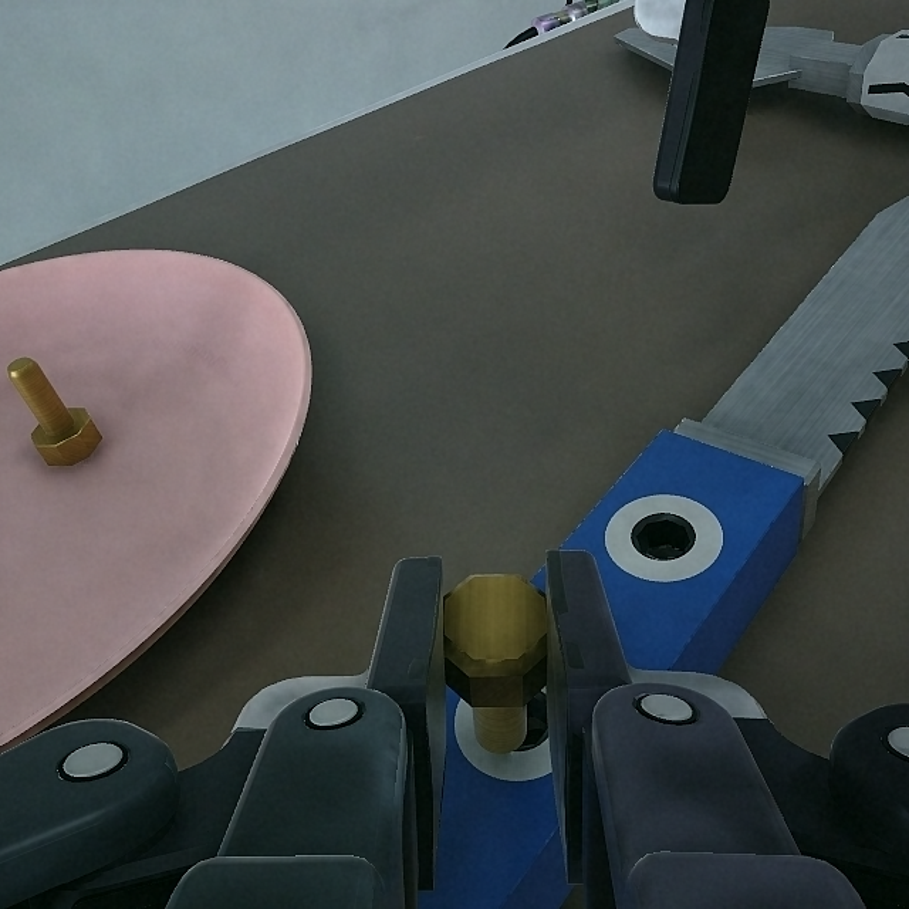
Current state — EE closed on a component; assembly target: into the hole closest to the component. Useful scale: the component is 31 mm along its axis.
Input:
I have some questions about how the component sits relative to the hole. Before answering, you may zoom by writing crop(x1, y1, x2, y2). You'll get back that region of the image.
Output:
crop(380, 630, 630, 880)
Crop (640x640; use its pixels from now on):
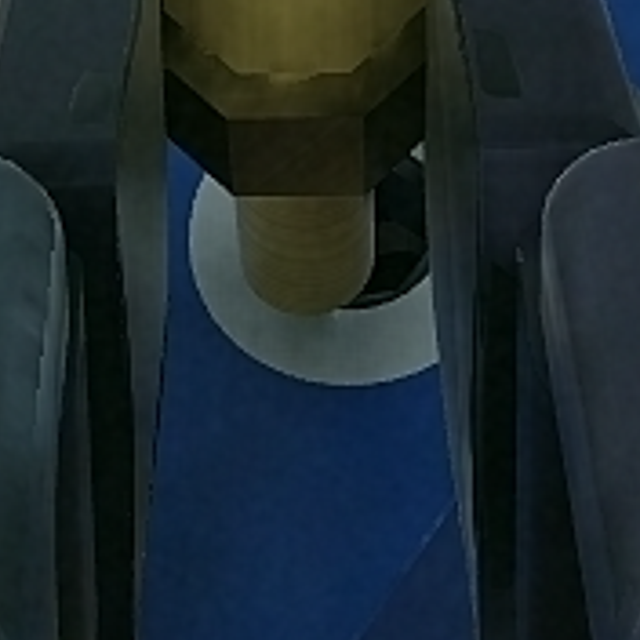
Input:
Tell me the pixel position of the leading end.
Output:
(307, 269)
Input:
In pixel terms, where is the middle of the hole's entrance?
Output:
(354, 222)
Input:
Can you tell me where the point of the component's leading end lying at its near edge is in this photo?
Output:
(323, 326)
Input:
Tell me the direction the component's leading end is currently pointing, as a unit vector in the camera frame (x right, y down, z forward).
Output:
[0.06, 0.73, 0.69]
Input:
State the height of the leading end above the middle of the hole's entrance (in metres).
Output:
0.0026 m
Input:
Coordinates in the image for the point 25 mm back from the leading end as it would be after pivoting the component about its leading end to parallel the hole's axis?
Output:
(231, 27)
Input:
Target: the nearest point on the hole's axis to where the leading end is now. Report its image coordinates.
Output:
(348, 199)
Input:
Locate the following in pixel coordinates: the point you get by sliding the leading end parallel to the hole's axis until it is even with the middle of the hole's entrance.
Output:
(314, 291)
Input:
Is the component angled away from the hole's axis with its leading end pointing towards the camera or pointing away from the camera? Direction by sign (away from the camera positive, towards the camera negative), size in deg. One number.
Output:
2.5
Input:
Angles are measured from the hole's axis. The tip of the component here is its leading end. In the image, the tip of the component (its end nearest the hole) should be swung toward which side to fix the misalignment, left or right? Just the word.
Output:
right
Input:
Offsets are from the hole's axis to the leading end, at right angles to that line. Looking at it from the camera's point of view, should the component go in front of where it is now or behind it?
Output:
behind
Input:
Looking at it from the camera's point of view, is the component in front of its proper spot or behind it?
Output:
front
